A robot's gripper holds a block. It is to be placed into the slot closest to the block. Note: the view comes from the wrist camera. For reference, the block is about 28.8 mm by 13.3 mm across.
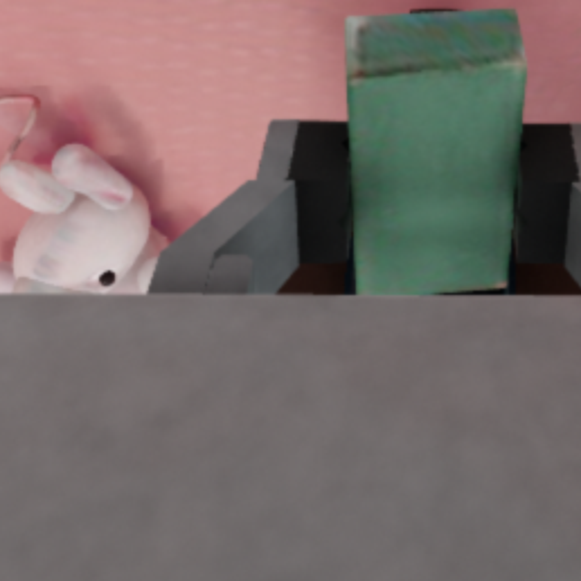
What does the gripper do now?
Roll the block 6 degrees clockwise, as seen from its back end. Then slide it straight in.
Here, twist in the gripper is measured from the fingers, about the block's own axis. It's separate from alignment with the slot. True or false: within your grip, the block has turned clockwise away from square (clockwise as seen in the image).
False
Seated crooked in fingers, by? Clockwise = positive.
-5°
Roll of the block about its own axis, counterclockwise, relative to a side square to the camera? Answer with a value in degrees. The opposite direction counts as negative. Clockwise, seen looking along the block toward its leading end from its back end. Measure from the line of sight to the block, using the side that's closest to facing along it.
+5
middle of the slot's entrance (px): [430, 272]
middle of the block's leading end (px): [429, 264]
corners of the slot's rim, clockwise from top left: [355, 238], [507, 239], [509, 309], [348, 308]
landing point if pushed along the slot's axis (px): [429, 273]
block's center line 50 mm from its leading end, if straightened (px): [429, 85]
